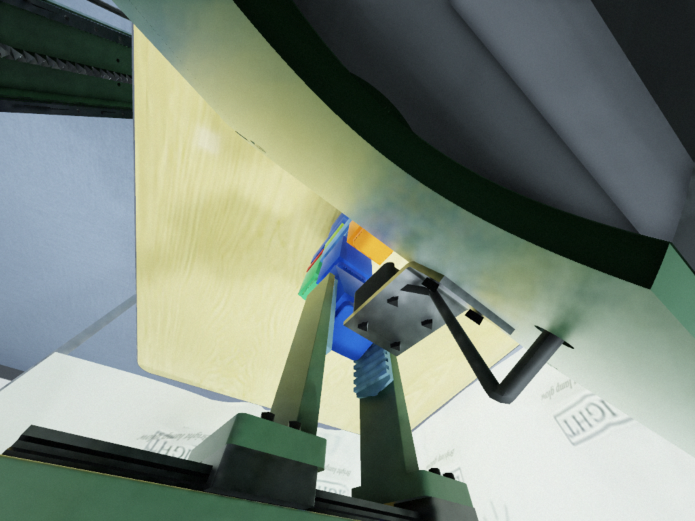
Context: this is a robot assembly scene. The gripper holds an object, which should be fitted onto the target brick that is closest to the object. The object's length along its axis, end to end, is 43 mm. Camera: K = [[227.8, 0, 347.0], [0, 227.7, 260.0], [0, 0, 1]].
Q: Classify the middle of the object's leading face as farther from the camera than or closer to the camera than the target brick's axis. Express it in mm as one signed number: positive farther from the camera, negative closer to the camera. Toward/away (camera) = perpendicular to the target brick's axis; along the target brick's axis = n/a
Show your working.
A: Leading end at [339, 294], target brick at [343, 284]
Gap along the axis ≈ 17.4 mm
Pushed straight on, it lands at [342, 280]
Its miss has a component of 4.2 px closer to the camera
Scale that way ≈ 1.08 px/mm
Offset = 4.2 / 1.08 = 3.9 mm
=> -3.9
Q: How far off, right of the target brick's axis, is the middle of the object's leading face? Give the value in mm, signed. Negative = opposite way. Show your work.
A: Leading end at [339, 294], target brick at [343, 284]
Gap along the axis ≈ 17.4 mm
Pushed straight on, it lands at [342, 280]
Its miss has a component of 2.0 px left
Scale that way ≈ 1.31 px/mm
Offset = 2.0 / 1.31 = 1.5 mm
=> -1.5
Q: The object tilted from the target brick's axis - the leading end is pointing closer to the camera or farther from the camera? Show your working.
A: Leading end at [339, 294]
30 mm back along its center line: [347, 319]
If it were straight, that would be at [335, 327]
The difference has a component of 7.2 px closer to the camera
At about 1.28 px/mm, that's 7.2 / 1.28 = 5.6 mm
Its rear end leans asin(5.6 / 30) = 11° that way, so its leading end points farther from the camera
=> Farther
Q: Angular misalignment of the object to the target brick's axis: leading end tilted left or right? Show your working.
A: Leading end at [339, 294]
30 mm back along its center line: [347, 319]
If it were straight, that would be at [335, 327]
The difference has a component of 11.3 px right
At about 1.75 px/mm, that's 11.3 / 1.75 = 6.5 mm
Its rear end leans asin(6.5 / 30) = 13° that way, so its leading end points left
=> Left
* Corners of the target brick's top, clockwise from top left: [339, 263], [368, 283], [346, 304], [318, 286]
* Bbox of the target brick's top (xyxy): [318, 263, 368, 304]
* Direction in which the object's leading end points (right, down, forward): [-0.18, -0.34, 0.92]
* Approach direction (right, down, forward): [0.06, -0.49, 0.87]
